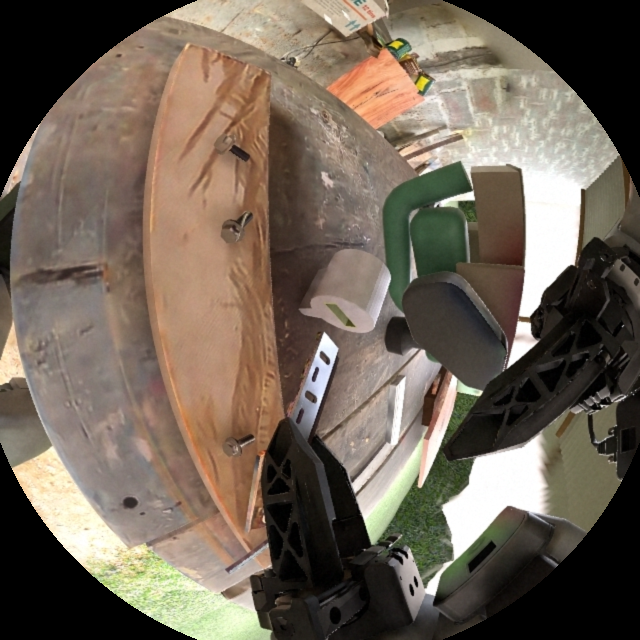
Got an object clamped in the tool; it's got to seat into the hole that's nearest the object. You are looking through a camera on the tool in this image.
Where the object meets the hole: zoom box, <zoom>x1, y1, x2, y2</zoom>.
<zoom>200, 280, 400, 480</zoom>
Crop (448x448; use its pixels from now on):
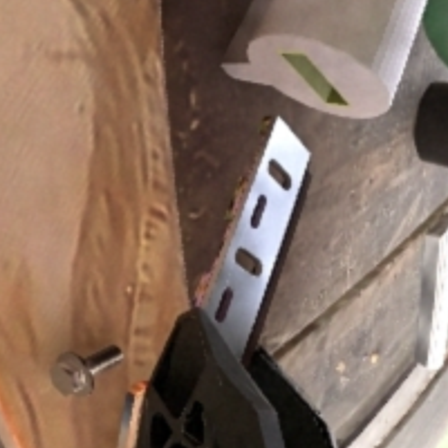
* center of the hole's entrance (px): (316, 80)
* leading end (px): (291, 139)
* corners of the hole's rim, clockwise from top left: (280, 53), (305, 54), (349, 105), (325, 102)
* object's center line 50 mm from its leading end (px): (231, 309)
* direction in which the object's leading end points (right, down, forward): [0.31, -0.78, 0.54]
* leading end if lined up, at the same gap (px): (290, 139)
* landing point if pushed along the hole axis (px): (317, 80)
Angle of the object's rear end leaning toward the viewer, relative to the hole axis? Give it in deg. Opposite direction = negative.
12
